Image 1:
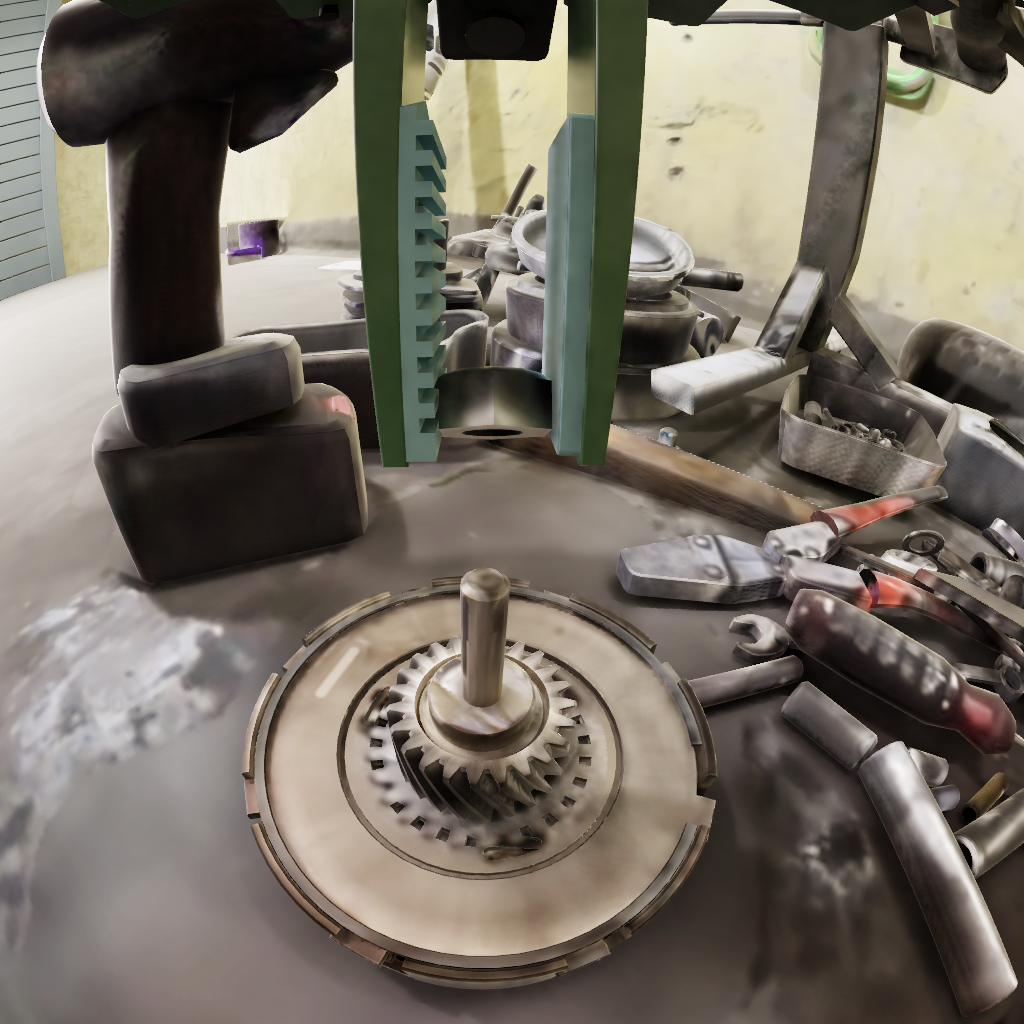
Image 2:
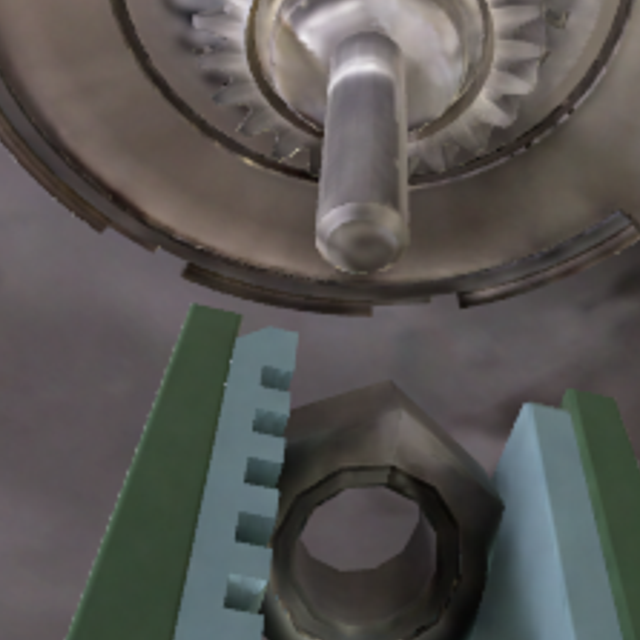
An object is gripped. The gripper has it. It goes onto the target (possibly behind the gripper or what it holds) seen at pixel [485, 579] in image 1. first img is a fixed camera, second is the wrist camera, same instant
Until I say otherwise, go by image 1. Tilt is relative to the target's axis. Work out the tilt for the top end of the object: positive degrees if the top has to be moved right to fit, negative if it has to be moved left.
+3°
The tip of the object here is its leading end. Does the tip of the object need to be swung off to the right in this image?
No.
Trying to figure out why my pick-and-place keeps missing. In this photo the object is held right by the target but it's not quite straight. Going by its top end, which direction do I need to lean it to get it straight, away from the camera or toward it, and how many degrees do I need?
Toward the camera, 32°
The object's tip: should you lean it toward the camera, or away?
away
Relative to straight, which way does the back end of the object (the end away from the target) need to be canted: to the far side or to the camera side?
Camera side
